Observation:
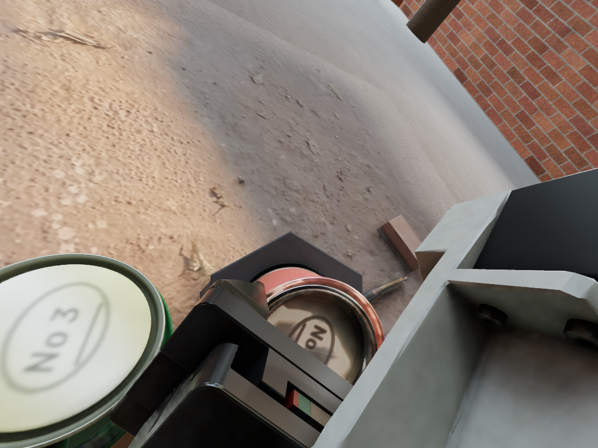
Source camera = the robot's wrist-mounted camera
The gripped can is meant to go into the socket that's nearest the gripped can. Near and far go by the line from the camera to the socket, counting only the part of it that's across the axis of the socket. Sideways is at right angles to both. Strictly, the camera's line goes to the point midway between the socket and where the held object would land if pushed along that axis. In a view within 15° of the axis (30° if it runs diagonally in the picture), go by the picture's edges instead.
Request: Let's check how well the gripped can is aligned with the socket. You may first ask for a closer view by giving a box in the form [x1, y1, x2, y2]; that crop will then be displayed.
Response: [180, 230, 390, 440]
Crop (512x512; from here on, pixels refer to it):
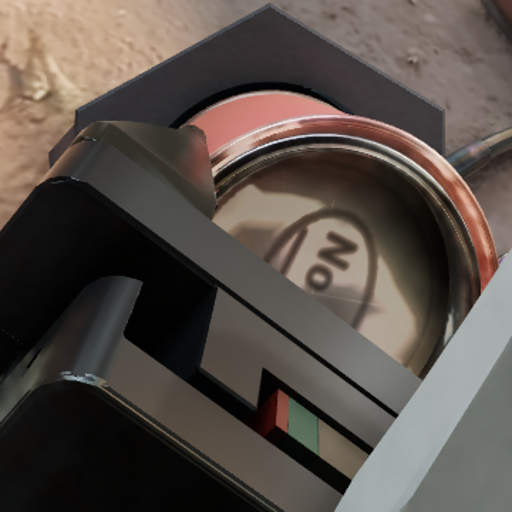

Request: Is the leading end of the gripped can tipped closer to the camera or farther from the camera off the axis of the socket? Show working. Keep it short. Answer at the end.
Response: Leading end at [267, 223]
50 mm back along its center line: [302, 288]
If it were straight, that would be at [293, 280]
The difference has a component of 11.2 px farther from the camera
At about 4.51 px/mm, that's 11.2 / 4.51 = 2.5 mm
Its rear end leans asin(2.5 / 50) = 3° that way, so its leading end points closer to the camera
=> closer

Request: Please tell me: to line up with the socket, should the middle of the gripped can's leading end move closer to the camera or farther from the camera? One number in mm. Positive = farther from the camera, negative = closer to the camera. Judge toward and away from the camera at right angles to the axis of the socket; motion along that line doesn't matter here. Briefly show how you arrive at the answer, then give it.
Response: Leading end at [267, 223], socket at [266, 221]
Gap along the axis ≈ 4.3 mm
Pushed straight in, it lands at [265, 220]
Its miss has a component of 1.5 px closer to the camera
Scale that way ≈ 3.26 px/mm
Offset = 1.5 / 3.26 = 0.5 mm
=> 0.5

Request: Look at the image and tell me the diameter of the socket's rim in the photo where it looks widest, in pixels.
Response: 290 px

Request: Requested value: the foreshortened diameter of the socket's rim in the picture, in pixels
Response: 268 px

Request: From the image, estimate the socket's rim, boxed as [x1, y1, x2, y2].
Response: [126, 81, 398, 368]

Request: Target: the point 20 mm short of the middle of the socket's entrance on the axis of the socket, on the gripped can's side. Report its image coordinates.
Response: [275, 239]

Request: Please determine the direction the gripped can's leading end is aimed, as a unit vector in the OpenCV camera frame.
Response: [-0.19, 0.08, 0.98]

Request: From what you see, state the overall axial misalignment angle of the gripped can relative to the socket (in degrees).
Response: 3°
